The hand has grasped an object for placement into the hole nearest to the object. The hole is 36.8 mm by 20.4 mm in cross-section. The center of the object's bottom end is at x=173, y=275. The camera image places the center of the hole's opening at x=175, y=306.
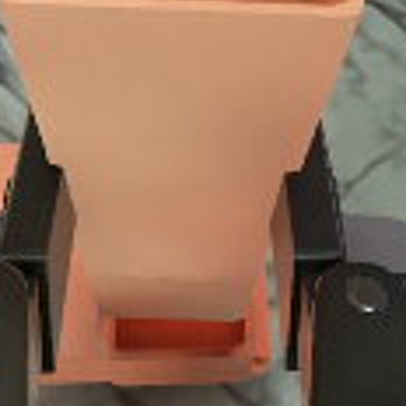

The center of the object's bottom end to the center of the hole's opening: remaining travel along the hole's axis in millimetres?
Can't tell exactly when looking along the axis: about 0 to 21 mm. A look from the side would help.

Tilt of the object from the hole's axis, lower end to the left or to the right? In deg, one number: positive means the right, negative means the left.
-3

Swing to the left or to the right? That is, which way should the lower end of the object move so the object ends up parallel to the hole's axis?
Right

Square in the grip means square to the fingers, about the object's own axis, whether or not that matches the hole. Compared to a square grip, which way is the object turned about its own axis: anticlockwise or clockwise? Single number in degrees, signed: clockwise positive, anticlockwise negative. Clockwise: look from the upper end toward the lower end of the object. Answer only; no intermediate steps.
+2
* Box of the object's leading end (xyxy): [97, 231, 244, 321]

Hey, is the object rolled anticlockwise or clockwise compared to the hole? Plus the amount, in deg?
3° clockwise

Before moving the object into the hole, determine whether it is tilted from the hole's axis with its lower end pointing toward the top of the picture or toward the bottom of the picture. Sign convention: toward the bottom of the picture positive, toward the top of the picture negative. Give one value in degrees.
-2

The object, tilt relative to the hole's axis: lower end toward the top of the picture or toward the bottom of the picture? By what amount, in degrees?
2° up
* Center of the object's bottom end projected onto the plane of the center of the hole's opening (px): x=175, y=285

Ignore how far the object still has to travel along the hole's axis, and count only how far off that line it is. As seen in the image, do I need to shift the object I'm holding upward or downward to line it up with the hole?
downward

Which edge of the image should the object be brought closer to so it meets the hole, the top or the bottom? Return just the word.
bottom
